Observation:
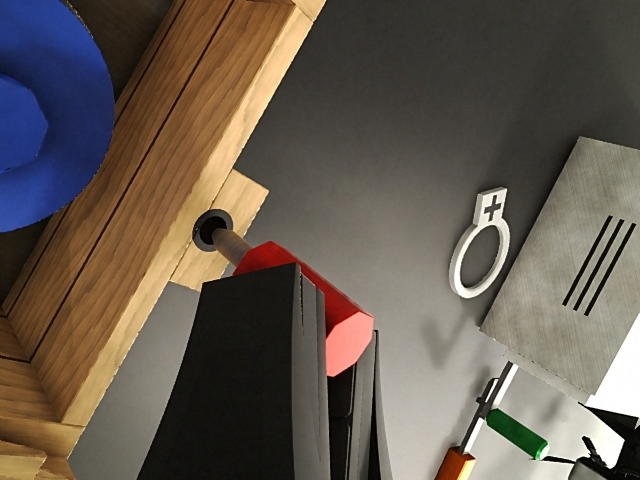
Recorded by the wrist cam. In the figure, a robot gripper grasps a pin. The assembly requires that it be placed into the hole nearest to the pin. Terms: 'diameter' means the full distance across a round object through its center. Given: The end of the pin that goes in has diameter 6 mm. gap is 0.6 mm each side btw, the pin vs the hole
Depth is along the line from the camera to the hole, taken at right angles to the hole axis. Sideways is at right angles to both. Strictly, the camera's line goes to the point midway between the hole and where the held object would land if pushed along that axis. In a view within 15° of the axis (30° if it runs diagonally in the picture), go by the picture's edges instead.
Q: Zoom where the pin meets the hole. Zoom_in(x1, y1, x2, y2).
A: zoom_in(160, 170, 270, 280)
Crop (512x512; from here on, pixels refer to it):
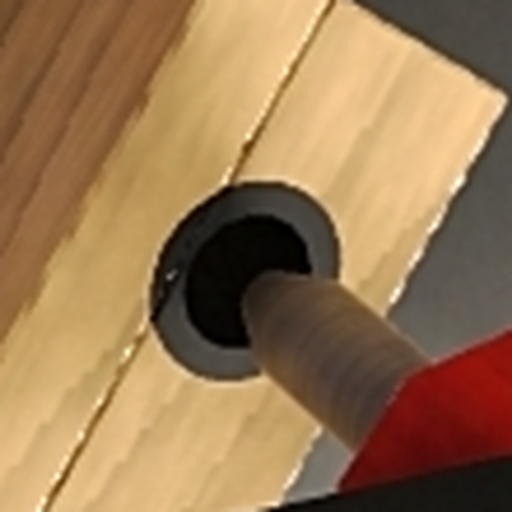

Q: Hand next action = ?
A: Swing the pin's tail end 4 deg toward the top of the picture and 7 deg toward the viewer, pivoting on its leading end. Move the pin 1 mm toward the viewer. Then guide it straight in.

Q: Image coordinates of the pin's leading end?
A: (264, 294)

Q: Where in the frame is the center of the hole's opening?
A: (248, 282)

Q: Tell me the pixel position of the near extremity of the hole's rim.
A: (199, 247)

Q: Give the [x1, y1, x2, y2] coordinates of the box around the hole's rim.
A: [183, 214, 310, 348]

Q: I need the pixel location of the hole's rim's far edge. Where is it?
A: (295, 314)

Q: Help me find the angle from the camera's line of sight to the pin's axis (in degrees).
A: 43 deg

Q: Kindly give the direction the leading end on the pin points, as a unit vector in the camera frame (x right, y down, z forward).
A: [-0.64, -0.46, 0.62]

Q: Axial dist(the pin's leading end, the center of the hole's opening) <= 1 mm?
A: Yes

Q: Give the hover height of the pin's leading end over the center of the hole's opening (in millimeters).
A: 1 mm

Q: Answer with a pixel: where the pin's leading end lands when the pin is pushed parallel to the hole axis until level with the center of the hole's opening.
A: (255, 288)

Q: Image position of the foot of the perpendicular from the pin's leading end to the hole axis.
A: (257, 288)

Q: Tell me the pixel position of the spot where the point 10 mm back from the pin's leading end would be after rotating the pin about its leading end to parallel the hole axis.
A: (365, 365)

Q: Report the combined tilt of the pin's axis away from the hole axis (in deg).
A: 8 deg
